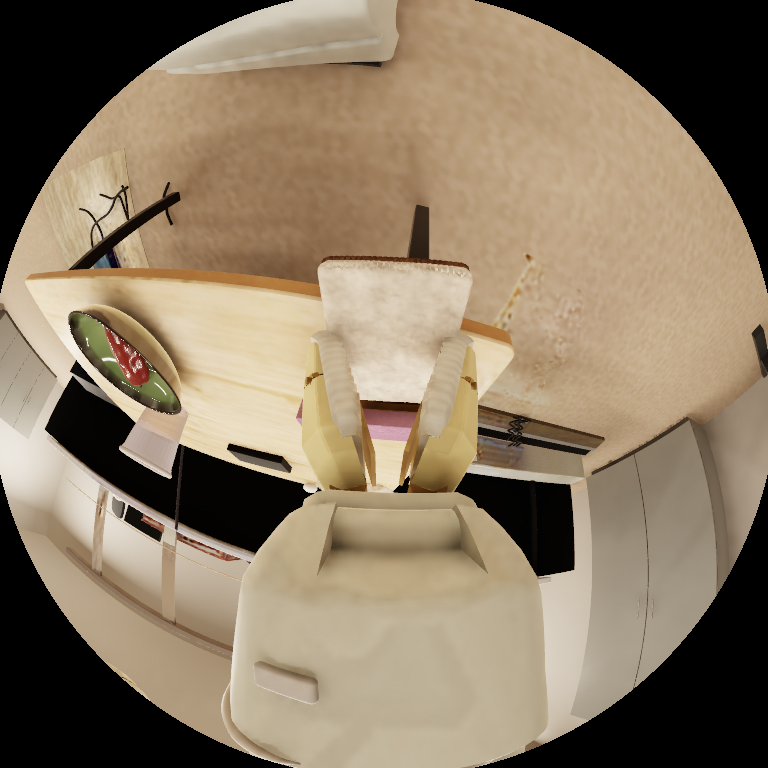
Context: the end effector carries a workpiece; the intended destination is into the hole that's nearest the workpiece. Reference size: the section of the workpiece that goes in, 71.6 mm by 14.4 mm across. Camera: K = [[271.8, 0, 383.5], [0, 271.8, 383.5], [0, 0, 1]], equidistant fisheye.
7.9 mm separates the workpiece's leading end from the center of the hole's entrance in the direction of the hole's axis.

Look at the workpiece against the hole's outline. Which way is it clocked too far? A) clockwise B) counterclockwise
B
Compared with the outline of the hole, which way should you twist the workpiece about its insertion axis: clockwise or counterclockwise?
Twist it clockwise.
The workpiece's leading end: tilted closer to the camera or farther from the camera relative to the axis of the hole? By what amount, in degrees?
1° farther
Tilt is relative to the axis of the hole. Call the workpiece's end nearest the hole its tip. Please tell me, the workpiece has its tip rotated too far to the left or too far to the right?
Too far to the left.
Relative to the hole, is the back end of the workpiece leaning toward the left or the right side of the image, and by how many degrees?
Toward the right side, 7 degrees
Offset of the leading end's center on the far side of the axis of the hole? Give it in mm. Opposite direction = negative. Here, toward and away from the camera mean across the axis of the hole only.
0
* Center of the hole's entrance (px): [390, 401]
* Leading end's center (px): [389, 395]
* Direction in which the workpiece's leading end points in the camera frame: [-0.01, 0.60, 0.80]
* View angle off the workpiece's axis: 34°
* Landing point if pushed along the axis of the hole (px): [390, 401]
